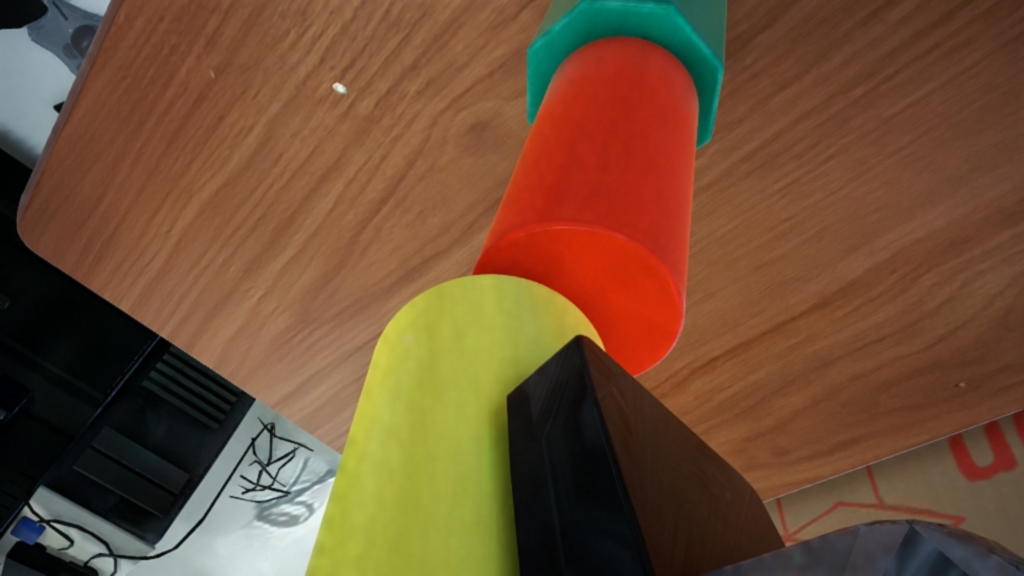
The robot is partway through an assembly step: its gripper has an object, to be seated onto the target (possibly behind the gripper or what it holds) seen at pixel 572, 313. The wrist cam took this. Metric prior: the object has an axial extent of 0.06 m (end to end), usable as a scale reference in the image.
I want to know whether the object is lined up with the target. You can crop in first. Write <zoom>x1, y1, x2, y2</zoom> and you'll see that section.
<zoom>200, 26, 750, 576</zoom>
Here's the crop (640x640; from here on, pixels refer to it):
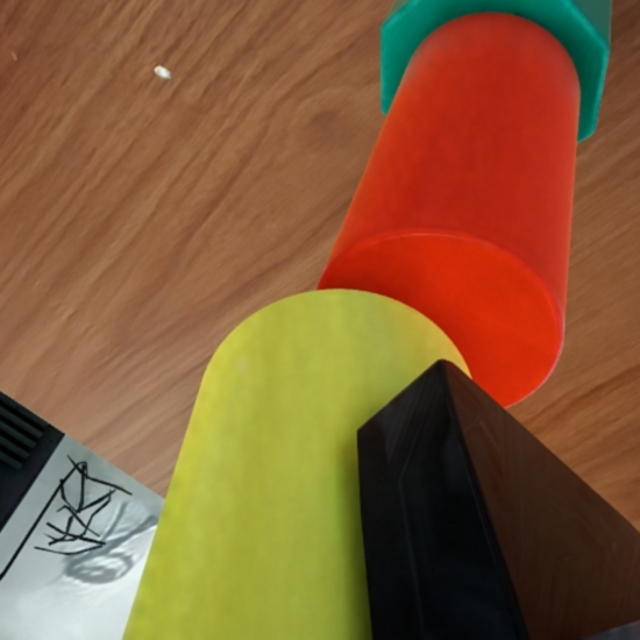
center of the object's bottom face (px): (337, 415)
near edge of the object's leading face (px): (360, 287)
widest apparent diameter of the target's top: 255 px
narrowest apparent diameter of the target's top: 184 px
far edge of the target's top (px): (408, 415)
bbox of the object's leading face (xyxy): [198, 286, 474, 528]
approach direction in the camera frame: [0.21, -0.64, 0.74]
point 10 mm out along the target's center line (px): (420, 394)
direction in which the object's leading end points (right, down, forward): [-0.04, -0.38, 0.93]

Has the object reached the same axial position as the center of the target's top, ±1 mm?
no
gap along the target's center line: 14.4 mm
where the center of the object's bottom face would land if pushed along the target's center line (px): (365, 327)
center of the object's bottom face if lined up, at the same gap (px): (413, 424)

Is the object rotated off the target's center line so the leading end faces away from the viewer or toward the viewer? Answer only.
away

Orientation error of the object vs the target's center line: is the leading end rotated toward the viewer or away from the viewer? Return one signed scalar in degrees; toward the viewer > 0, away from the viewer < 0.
-21

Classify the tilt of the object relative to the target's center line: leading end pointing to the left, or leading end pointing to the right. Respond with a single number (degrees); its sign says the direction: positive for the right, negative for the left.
-10

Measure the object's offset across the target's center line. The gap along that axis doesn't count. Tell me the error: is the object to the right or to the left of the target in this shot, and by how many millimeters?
To the left, 8.0 millimeters

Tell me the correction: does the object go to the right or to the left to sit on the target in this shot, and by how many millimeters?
To the right, 8.0 millimeters
